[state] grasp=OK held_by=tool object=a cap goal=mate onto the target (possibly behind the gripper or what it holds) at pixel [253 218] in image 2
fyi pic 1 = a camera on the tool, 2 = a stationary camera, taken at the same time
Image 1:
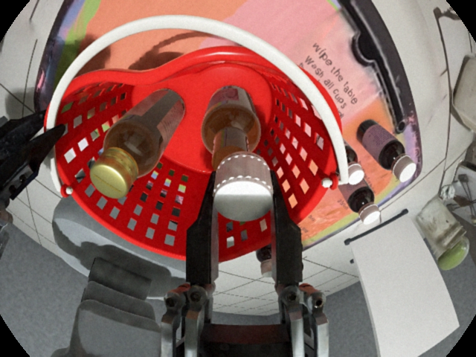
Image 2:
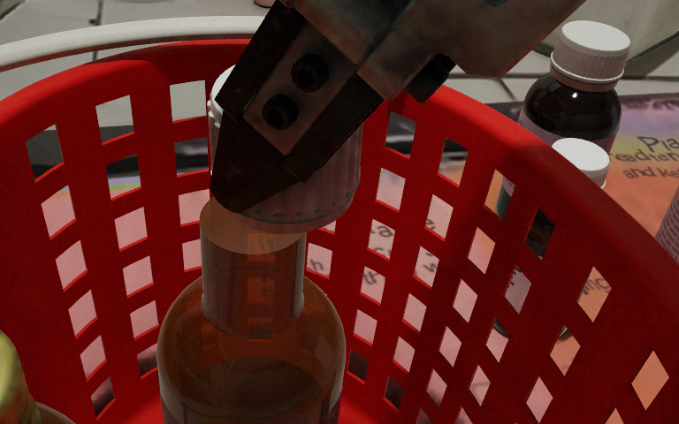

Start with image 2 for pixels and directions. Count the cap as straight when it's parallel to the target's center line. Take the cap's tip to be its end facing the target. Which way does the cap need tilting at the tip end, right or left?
Left
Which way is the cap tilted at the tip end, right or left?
Right
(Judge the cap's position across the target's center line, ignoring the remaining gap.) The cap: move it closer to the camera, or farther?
Closer
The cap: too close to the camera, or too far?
Too far
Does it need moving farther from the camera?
No.
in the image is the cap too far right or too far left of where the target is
too far right
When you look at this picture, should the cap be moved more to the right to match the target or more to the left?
left
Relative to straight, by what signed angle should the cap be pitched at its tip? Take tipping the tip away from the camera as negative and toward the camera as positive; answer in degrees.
+2.8°
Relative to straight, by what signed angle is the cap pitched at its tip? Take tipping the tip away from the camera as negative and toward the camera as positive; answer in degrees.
-2.8°
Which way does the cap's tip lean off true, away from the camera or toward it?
Away
